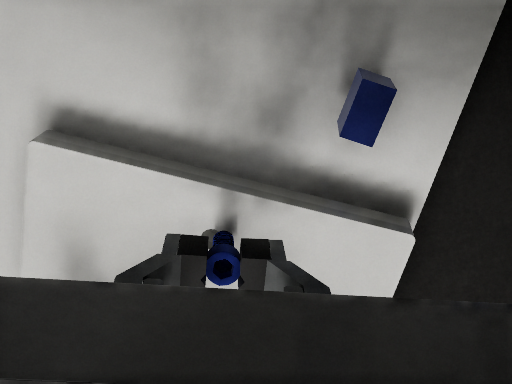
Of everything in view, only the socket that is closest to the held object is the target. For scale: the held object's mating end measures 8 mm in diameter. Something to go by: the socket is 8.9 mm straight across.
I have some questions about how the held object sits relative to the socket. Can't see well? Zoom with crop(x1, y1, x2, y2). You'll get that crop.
crop(170, 200, 270, 300)
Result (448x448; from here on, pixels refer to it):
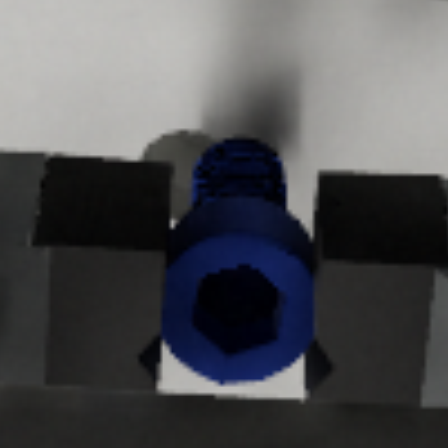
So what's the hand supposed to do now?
Tilt the held object's rear end 5° to the left and 11° further from the camera, pivoting on its leading end. Move the held object 4.2 mm to the left and 2.8 mm further from the camera. Then guide it straight in.
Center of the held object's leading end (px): (239, 178)
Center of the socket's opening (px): (188, 177)
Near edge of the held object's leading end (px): (251, 135)
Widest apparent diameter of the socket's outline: 103 px
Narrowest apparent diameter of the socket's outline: 88 px
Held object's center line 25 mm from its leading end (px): (238, 292)
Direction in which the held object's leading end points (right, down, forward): [-0.05, -0.26, 0.96]
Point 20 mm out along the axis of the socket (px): (148, 298)
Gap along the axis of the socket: 2.5 mm
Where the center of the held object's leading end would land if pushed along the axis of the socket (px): (243, 164)
